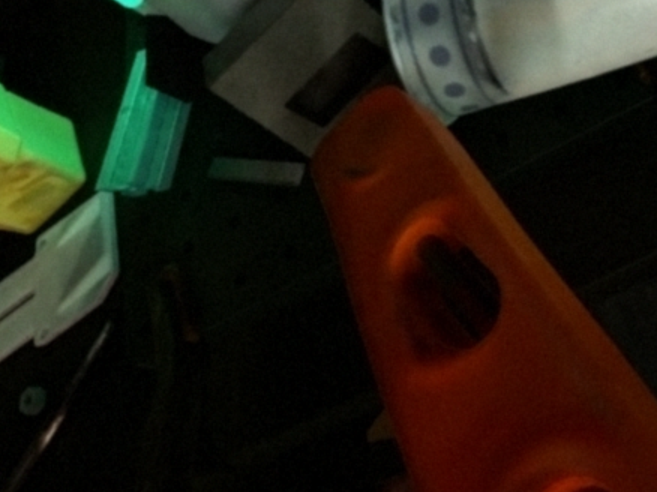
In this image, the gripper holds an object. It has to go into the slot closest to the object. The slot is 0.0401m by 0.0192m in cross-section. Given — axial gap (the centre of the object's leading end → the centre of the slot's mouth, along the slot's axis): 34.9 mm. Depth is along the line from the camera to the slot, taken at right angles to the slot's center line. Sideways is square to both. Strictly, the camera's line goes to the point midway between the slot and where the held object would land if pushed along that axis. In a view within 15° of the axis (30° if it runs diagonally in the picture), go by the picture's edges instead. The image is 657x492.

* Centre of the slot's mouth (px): x=339, y=80
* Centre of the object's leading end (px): x=365, y=125
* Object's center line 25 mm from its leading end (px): x=388, y=169
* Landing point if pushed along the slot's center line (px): x=339, y=79
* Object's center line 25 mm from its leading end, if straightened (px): x=388, y=167
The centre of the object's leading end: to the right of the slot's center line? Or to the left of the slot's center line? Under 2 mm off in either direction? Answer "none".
none
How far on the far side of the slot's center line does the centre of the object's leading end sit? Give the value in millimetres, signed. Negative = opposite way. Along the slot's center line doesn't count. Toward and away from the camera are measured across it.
-0.5
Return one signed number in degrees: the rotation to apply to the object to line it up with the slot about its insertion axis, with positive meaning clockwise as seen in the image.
-2
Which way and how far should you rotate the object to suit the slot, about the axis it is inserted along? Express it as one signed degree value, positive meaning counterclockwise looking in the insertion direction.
+2°
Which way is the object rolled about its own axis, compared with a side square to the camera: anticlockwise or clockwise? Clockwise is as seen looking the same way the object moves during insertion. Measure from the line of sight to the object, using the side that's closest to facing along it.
Anticlockwise
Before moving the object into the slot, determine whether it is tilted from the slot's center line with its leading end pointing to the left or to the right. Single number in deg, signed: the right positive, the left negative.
1
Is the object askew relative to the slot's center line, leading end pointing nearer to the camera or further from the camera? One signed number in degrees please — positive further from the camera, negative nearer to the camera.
-1
